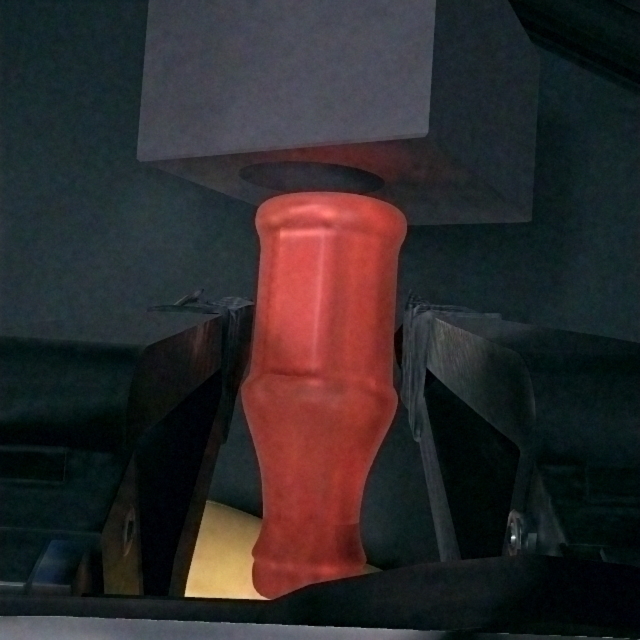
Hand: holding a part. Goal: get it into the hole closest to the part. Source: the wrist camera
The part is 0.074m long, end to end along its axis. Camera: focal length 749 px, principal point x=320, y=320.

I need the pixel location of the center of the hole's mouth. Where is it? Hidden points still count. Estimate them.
x=311, y=179
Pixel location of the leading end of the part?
x=332, y=211
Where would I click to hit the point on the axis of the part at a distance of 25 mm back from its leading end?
x=324, y=334
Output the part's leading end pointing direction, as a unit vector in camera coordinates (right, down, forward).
[0.06, -0.99, 0.15]
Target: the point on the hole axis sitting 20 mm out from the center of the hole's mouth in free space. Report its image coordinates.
x=305, y=271
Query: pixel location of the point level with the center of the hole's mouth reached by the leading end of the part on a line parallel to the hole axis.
x=334, y=168
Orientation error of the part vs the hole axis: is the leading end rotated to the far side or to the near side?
far side
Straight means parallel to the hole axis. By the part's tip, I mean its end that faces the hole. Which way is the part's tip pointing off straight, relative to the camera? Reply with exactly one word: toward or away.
away
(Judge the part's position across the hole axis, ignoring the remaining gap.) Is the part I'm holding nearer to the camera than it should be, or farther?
It's nearer than it should be.
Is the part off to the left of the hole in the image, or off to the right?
It's off to the right.
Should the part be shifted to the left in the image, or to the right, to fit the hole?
It should be shifted to the left.
